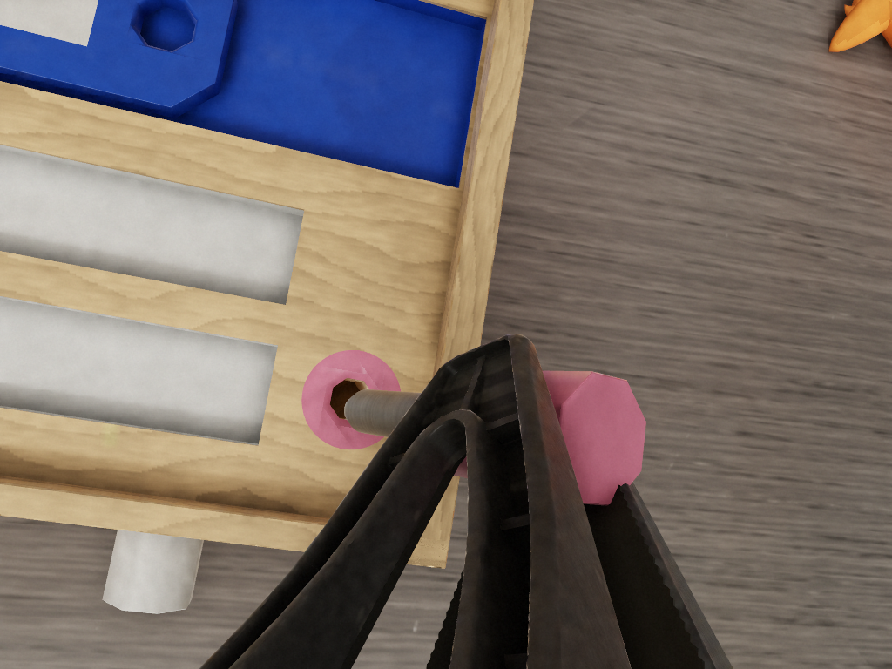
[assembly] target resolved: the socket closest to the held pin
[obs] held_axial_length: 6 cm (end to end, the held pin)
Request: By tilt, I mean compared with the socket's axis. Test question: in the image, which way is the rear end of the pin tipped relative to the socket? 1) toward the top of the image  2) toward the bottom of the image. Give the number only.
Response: 2
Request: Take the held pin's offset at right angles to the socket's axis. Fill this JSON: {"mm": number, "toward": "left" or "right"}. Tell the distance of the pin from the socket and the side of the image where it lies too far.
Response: {"mm": 1, "toward": "left"}
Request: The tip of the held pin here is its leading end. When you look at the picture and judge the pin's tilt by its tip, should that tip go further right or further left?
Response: The tip should go further right.
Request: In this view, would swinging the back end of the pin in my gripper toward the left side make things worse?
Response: No
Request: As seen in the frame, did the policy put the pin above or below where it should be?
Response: Below
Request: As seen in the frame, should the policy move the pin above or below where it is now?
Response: Above
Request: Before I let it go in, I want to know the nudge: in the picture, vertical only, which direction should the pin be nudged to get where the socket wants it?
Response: Up
